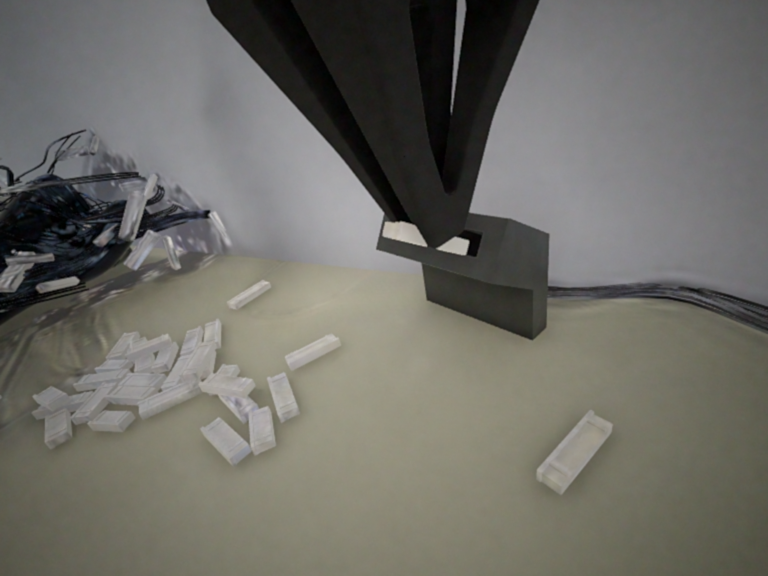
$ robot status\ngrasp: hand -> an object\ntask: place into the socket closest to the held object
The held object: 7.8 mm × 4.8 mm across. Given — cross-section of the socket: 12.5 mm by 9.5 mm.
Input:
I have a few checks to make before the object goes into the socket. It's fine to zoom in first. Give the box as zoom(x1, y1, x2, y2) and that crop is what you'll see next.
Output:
zoom(370, 150, 560, 340)
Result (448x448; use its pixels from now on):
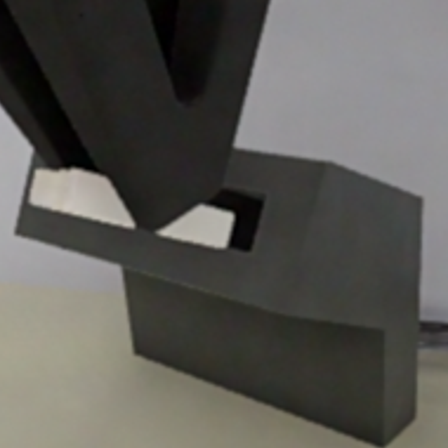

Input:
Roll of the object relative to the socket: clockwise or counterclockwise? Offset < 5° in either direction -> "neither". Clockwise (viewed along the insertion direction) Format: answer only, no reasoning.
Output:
neither

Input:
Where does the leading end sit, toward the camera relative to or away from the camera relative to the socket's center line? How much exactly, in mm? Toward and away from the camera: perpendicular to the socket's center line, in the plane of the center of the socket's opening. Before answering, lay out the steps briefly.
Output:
Leading end at (207, 227), socket at (226, 217)
Gap along the axis ≈ 16.4 mm
Pushed straight in, it lands at (271, 242)
Its miss has a component of 50.0 px toward the camera
Scale that way ≈ 5.41 px/mm
Offset = 50.0 / 5.41 = 9.2 mm
So: 9.2 mm toward

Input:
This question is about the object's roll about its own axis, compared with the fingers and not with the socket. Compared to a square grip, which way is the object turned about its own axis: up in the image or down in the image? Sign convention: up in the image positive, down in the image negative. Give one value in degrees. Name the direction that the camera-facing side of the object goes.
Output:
+1
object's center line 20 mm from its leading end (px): (114, 202)
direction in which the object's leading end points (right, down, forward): [0.72, 0.08, 0.69]
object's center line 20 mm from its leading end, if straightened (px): (113, 204)
